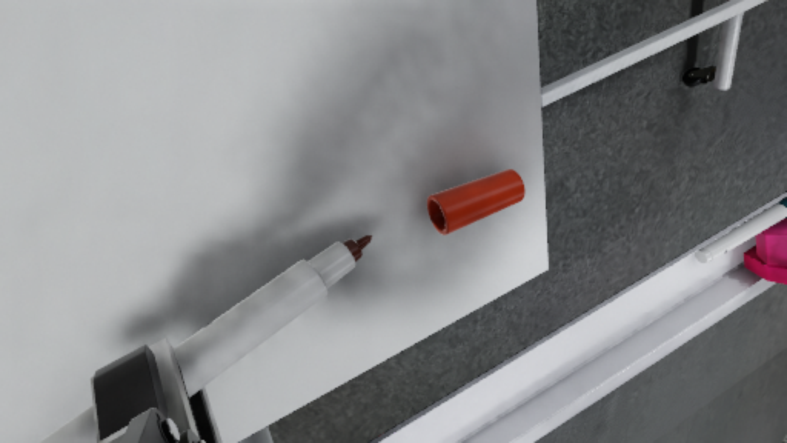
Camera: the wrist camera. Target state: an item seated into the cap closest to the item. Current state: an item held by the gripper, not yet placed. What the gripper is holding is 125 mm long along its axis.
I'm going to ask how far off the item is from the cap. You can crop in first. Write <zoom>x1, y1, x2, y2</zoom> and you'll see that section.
<zoom>280, 90, 470, 280</zoom>
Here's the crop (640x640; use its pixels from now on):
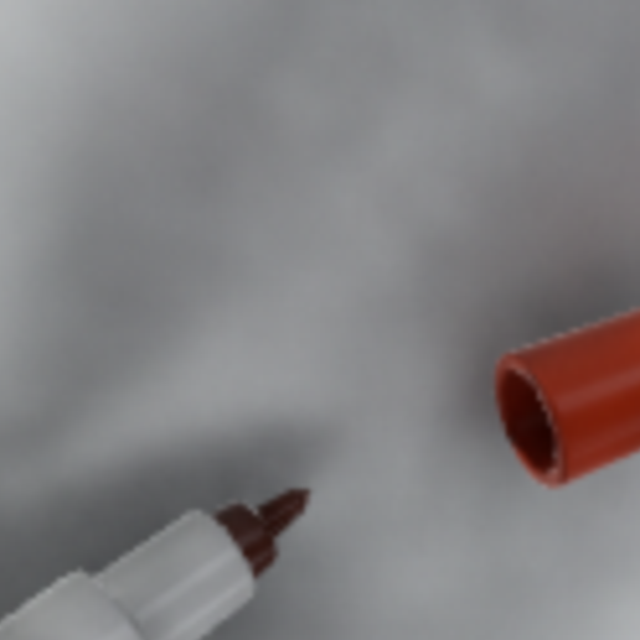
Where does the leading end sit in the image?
(311, 489)
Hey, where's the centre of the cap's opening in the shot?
(527, 422)
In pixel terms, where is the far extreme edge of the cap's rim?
(509, 429)
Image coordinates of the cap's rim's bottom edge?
(546, 472)
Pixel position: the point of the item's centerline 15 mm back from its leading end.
(202, 568)
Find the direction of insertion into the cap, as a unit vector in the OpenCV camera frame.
[0.89, -0.34, 0.29]
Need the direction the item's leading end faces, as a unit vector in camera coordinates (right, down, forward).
[0.74, -0.54, 0.40]
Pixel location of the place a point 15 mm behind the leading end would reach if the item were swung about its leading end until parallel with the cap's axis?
(183, 539)
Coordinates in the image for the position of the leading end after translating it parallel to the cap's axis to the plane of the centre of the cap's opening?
(523, 407)
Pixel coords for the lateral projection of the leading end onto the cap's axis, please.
(315, 505)
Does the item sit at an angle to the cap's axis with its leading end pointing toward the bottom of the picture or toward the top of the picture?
up
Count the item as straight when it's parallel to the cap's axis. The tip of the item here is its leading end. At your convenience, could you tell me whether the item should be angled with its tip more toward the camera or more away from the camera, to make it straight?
Toward
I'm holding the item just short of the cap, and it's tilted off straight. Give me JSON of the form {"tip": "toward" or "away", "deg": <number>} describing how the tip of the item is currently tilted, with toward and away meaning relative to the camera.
{"tip": "away", "deg": 7}
